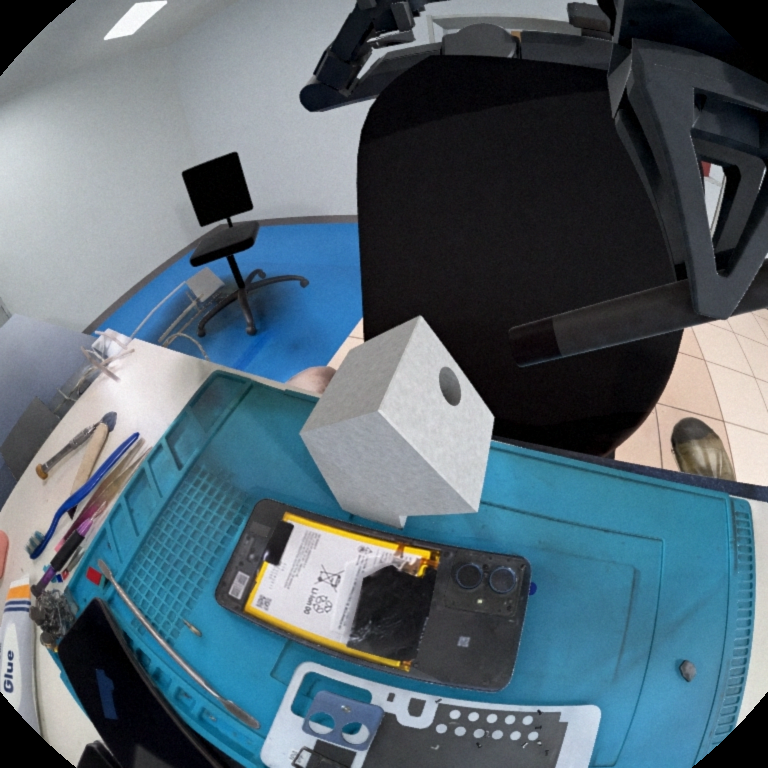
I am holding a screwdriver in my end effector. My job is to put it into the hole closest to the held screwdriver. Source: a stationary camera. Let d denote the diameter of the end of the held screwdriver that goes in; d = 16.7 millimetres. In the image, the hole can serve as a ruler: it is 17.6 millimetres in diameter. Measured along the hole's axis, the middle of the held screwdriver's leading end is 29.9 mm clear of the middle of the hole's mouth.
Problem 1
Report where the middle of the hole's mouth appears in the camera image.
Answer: (450, 386)
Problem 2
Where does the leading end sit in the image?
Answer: (514, 347)
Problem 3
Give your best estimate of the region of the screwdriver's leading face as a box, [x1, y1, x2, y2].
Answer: [507, 328, 521, 367]
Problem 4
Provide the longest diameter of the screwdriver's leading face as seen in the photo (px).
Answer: 40
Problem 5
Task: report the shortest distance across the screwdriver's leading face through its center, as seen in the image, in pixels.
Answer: 10
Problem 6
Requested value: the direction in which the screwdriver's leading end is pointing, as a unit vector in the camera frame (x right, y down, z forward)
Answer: [-0.76, 0.19, 0.62]
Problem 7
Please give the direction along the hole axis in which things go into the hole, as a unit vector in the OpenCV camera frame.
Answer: [-0.73, 0.26, 0.63]
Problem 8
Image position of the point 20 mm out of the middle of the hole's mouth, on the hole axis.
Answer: (491, 373)
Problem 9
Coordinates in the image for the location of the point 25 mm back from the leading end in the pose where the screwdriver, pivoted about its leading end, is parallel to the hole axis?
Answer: (570, 328)
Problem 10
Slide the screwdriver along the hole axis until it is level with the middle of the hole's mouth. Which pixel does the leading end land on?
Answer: (454, 368)
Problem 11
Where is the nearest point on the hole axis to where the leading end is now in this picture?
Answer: (513, 366)
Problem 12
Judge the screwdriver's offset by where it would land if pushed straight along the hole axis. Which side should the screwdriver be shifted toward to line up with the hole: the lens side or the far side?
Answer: the lens side
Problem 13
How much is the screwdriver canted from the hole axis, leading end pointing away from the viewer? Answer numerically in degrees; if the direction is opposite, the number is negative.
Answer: -1
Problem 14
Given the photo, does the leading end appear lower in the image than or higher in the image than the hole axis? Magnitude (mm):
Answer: 6.8 mm higher
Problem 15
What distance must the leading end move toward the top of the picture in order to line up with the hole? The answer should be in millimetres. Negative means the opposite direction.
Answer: -6.8
